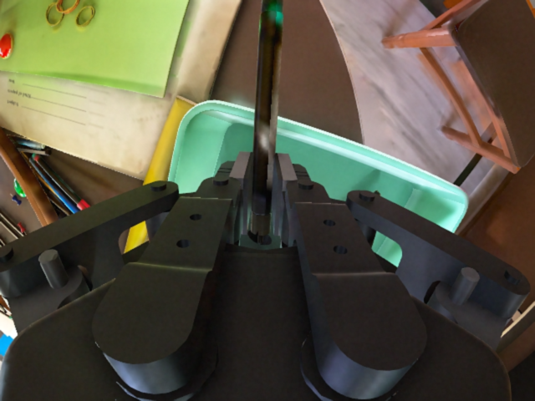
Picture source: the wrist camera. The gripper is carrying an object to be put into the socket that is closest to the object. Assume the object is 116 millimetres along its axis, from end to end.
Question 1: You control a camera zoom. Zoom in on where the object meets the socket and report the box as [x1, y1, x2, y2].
[220, 180, 330, 290]
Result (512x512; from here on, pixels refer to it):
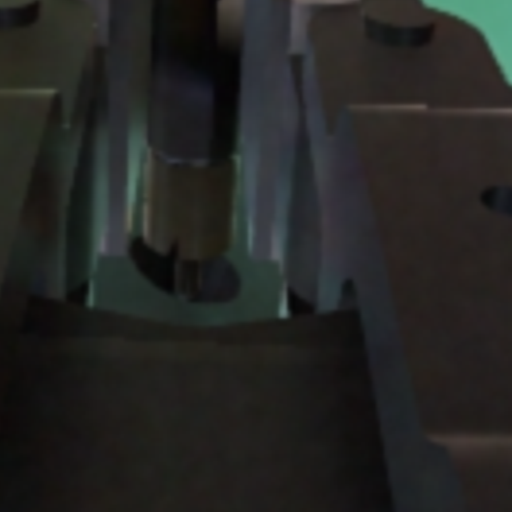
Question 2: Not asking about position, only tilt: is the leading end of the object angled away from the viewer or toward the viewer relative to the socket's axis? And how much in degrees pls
Toward, 3°
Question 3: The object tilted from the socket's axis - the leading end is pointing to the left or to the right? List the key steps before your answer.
Leading end at (186, 298)
20 mm back along its center line: (194, 128)
If it were straight, that would be at (247, 145)
The difference has a component of 55.3 px to the left
At about 9.85 px/mm, that's 55.3 / 9.85 = 5.6 mm
Its rear end leans asin(5.6 / 20) = 16° that way, so its leading end points to the right
=> Right
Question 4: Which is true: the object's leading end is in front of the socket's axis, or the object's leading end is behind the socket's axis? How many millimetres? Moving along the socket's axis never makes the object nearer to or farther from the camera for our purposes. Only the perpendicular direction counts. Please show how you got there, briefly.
Leading end at (186, 298), socket at (185, 267)
Gap along the axis ≈ 0.8 mm
Pushed straight in, it lands at (184, 303)
Its miss has a component of 33.8 px toward the viewer
Scale that way ≈ 4.94 px/mm
Offset = 33.8 / 4.94 = 6.8 mm
=> In front, 6.8 mm
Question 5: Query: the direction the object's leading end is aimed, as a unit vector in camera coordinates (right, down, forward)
[-0.05, 0.93, 0.36]
